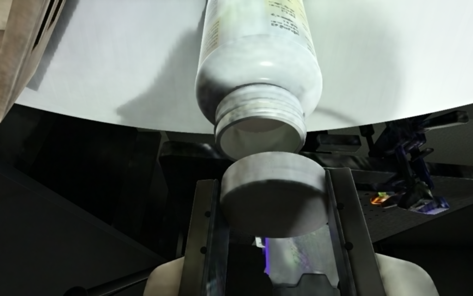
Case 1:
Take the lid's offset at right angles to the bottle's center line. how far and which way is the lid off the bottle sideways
4.4 mm right
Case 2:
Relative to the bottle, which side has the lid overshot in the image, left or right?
Right
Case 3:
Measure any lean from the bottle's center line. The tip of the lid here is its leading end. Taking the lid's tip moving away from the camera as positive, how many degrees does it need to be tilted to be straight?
-10.8°
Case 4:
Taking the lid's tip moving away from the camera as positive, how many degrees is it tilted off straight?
10.8°
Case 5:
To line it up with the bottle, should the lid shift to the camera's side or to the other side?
the camera's side
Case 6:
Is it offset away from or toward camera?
Away
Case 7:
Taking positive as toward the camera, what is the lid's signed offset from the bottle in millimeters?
-6.5 mm
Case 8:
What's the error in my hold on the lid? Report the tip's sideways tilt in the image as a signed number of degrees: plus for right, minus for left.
2.2°
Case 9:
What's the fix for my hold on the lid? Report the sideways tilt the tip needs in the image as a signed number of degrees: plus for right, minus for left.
-2.2°
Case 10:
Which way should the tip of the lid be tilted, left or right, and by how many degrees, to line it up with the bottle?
Left, 2.2 degrees
